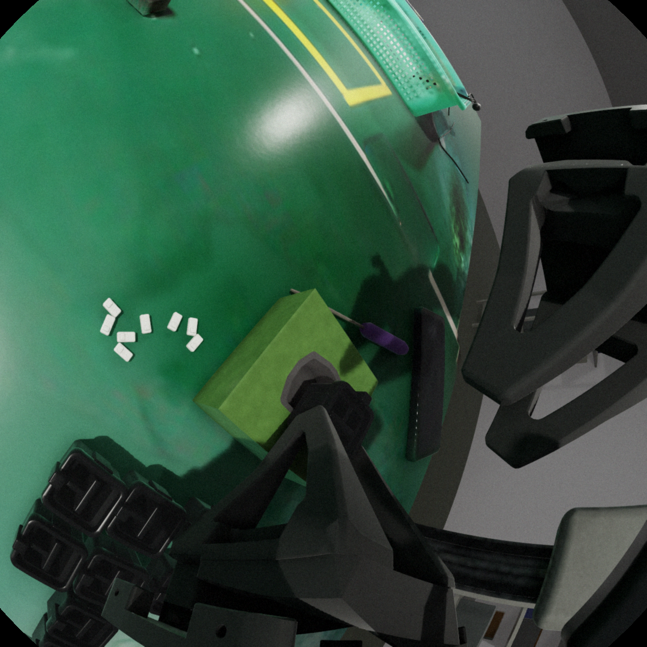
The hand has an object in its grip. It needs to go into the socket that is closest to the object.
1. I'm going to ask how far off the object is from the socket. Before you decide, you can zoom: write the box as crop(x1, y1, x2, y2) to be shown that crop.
crop(250, 280, 460, 490)
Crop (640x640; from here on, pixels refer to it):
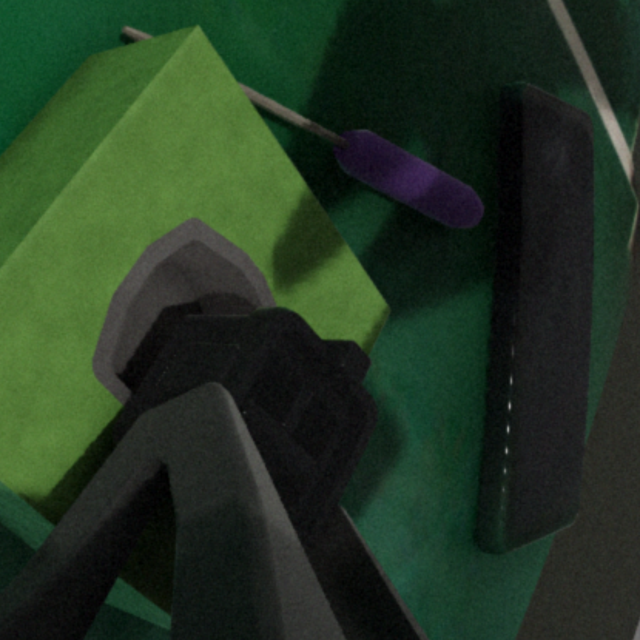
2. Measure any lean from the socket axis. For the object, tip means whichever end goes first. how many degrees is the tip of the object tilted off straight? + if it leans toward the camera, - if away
-4°
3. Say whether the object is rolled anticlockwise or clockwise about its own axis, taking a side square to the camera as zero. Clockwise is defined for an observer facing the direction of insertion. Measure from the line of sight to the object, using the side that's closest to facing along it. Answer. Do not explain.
clockwise
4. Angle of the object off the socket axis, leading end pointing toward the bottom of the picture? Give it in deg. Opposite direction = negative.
1
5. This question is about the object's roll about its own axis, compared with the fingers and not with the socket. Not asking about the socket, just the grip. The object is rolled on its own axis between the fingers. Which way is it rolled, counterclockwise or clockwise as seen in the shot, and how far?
Counterclockwise, 2°
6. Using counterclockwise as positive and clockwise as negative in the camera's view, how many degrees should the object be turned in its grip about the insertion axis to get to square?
-2°
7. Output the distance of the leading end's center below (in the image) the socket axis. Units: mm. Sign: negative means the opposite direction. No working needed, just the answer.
11
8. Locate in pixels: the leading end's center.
[197, 418]
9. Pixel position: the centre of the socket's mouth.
[201, 352]
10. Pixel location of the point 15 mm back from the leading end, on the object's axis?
[259, 427]
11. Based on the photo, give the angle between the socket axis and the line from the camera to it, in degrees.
44 deg
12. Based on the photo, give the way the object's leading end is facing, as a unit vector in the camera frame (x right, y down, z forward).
[-0.66, 0.14, 0.73]
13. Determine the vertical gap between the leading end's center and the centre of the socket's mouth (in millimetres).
2 mm
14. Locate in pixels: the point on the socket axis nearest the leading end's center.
[208, 353]
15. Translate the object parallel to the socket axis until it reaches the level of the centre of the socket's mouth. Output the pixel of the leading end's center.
[189, 417]
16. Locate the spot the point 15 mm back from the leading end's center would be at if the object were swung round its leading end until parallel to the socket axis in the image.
[263, 429]
